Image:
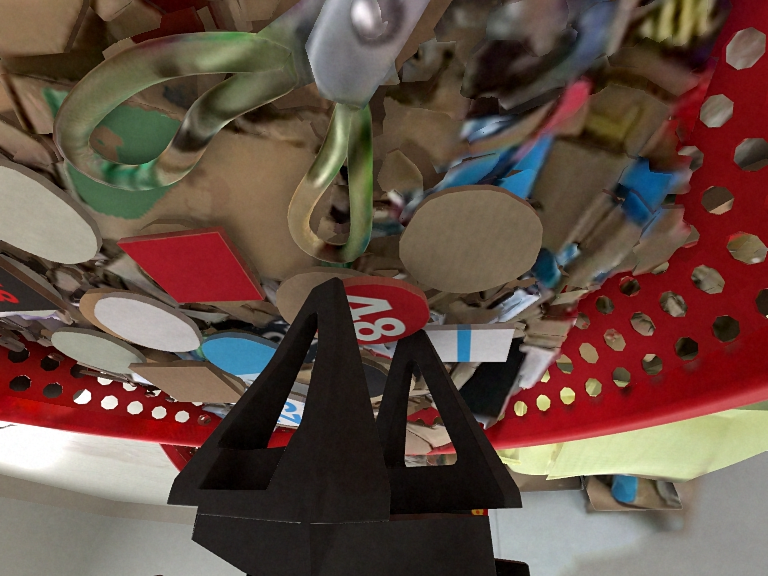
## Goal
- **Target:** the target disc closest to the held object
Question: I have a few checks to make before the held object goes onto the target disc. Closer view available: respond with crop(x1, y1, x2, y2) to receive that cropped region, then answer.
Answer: crop(240, 90, 580, 430)
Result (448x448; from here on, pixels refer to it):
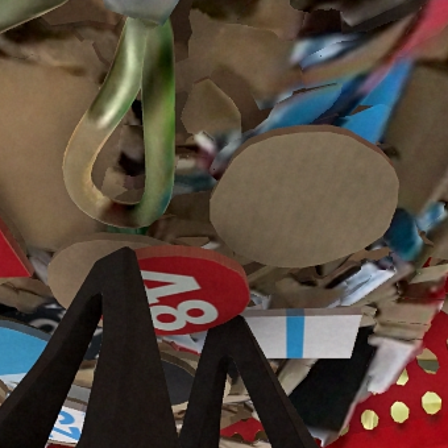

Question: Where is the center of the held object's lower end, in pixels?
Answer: (167, 291)

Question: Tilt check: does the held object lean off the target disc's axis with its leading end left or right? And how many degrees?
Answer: 7 degrees left

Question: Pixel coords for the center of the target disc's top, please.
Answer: (126, 293)

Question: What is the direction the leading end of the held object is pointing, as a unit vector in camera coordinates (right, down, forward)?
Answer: [-0.02, -0.83, 0.56]

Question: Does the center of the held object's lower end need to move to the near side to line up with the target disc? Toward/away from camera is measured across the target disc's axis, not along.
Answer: no

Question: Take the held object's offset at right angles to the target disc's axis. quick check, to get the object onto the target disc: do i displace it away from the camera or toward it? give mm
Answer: away from the camera, 16.9 mm

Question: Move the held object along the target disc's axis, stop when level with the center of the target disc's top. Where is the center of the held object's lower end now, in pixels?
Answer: (170, 273)

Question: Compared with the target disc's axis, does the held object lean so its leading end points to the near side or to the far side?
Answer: near side

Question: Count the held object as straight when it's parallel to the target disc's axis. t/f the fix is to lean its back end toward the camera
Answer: true
